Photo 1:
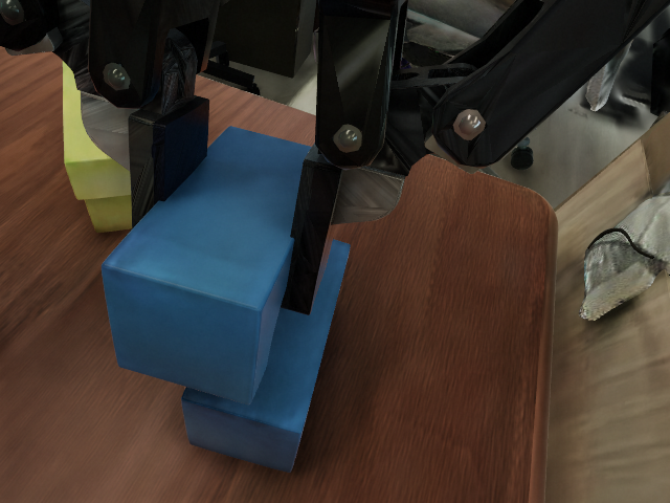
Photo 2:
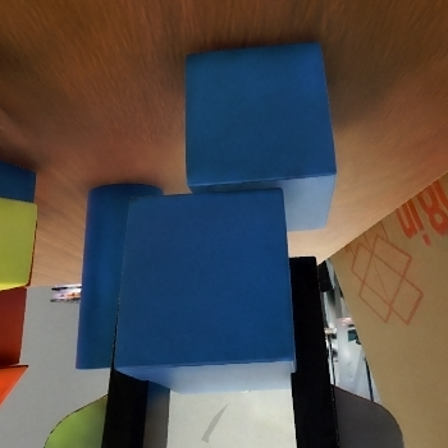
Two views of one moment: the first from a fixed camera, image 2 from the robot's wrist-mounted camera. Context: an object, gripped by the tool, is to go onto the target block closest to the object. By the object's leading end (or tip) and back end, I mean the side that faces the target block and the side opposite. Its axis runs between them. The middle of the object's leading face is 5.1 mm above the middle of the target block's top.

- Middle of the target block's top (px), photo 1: [278, 309]
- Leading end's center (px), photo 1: [235, 291]
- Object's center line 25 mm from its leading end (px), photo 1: [240, 210]
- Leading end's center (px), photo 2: [224, 239]
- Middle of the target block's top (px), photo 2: [270, 212]
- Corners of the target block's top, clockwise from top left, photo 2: [183, 187], [340, 174], [326, 229], [226, 237]
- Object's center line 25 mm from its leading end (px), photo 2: [225, 359]
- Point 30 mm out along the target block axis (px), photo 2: [280, 356]
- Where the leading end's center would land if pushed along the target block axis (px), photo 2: [223, 217]
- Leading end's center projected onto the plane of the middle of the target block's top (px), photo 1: [235, 302]

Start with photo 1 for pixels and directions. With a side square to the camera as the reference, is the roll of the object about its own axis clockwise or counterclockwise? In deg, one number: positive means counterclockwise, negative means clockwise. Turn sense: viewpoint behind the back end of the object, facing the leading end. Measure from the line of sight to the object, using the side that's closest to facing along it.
-18

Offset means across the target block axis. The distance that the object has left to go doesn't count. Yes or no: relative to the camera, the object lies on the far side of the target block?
Yes

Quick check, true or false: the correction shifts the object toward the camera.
True

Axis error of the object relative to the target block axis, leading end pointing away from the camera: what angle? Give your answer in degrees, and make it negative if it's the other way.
-9

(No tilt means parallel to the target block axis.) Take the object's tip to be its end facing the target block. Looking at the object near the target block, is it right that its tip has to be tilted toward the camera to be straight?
No

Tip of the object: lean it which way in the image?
Right

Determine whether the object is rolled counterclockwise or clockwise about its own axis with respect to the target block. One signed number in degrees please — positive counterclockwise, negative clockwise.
-1

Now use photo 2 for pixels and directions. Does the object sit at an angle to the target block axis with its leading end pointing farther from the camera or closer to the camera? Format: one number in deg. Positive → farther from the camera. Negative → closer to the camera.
9

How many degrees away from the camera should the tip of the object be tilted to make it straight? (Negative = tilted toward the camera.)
-9°

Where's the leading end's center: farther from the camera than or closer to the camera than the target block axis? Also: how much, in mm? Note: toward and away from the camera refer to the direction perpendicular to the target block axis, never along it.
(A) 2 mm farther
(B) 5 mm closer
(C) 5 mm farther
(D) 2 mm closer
A

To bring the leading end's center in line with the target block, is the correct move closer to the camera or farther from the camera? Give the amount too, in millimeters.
Closer, 2 mm
